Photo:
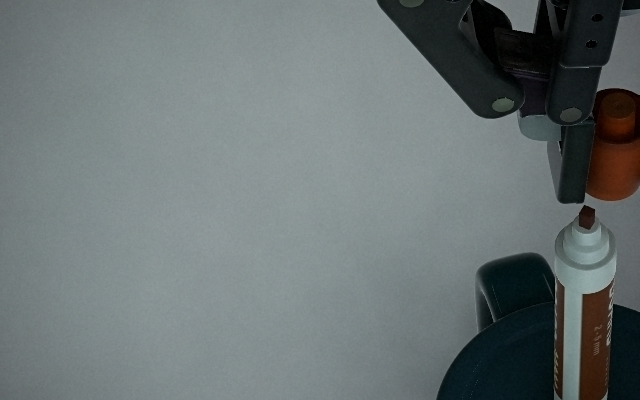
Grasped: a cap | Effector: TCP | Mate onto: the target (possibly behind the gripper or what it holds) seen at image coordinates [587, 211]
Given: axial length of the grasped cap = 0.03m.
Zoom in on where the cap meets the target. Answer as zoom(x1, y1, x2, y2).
zoom(500, 80, 640, 220)
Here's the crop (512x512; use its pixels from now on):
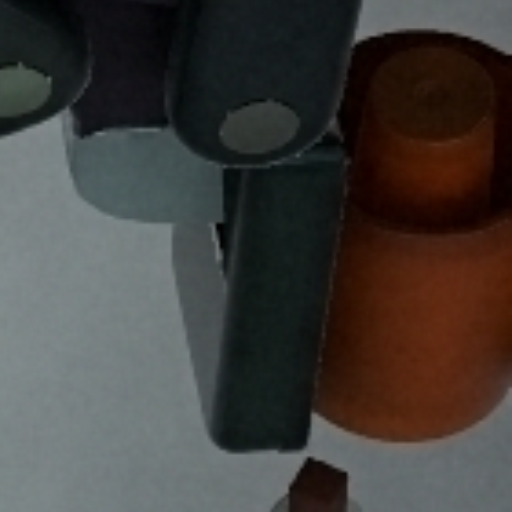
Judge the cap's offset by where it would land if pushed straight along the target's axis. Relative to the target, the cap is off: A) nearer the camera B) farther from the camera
B
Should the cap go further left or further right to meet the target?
left
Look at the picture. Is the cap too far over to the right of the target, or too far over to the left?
right
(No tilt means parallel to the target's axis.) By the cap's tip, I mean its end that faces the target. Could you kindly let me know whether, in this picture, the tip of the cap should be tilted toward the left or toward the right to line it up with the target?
The tip should be tilted toward the right.
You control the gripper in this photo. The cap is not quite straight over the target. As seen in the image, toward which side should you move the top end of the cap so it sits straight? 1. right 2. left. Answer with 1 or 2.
2
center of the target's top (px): (318, 479)
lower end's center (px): (397, 348)
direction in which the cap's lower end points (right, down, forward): [0.03, 0.60, 0.80]
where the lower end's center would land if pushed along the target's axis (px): (391, 471)
